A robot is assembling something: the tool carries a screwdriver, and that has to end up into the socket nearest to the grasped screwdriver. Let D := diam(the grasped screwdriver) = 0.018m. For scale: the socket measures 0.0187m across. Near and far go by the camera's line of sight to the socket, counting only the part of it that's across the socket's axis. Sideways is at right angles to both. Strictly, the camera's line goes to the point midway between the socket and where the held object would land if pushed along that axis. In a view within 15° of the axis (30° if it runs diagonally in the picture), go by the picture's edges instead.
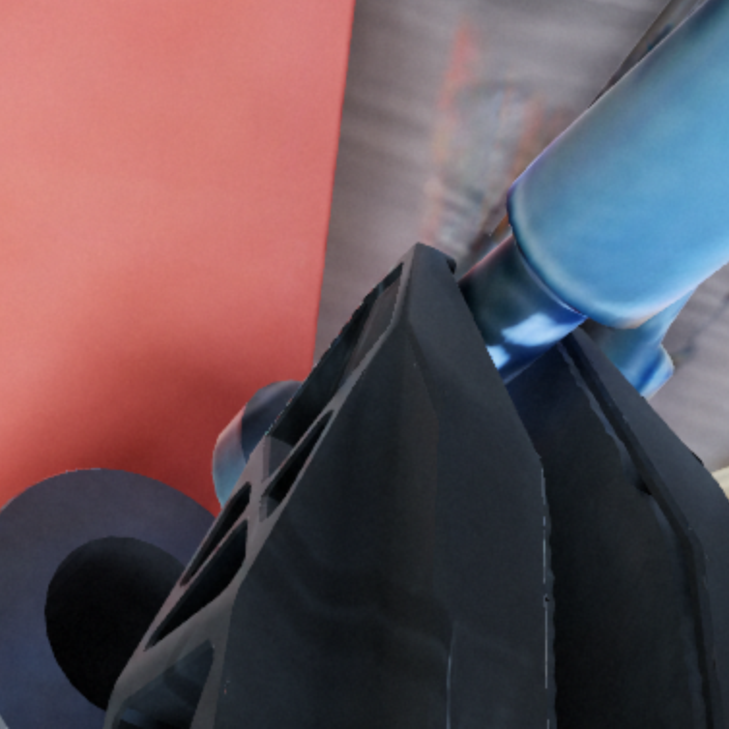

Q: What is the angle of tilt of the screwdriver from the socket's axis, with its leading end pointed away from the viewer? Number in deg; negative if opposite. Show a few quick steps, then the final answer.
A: If it were straight, the screwdriver would be seen about 44° from end-on
It's seen about 47° from end-on
Its back end leans 47 - 44 = 3° away from the viewer, so its leading end points toward the viewer
Answer: -3

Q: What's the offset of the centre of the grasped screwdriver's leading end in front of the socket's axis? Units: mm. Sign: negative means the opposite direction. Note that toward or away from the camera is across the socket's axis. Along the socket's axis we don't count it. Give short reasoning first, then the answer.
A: Leading end at (290, 493), socket at (134, 625)
Gap along the axis ≈ 17.9 mm
Pushed straight in, it lands at (198, 573)
Its miss has a component of 82.1 px away from the viewer
Scale that way ≈ 8.2 px/mm
Offset = 82.1 / 8.2 = 10.0 mm
Answer: -10.0

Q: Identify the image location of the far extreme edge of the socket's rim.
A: (193, 575)

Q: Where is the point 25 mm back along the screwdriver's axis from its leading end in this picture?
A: (465, 349)

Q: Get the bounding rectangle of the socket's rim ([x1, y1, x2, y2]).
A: [44, 536, 219, 722]

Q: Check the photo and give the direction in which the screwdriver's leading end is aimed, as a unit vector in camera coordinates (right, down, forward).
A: [-0.53, 0.58, 0.62]

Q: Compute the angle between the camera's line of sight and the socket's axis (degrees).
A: 35

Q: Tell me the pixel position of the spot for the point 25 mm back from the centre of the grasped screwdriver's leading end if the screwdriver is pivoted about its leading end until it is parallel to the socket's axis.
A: (454, 351)

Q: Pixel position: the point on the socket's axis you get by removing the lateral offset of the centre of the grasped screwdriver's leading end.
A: (226, 546)

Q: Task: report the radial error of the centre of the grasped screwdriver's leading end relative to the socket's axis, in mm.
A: 10.0
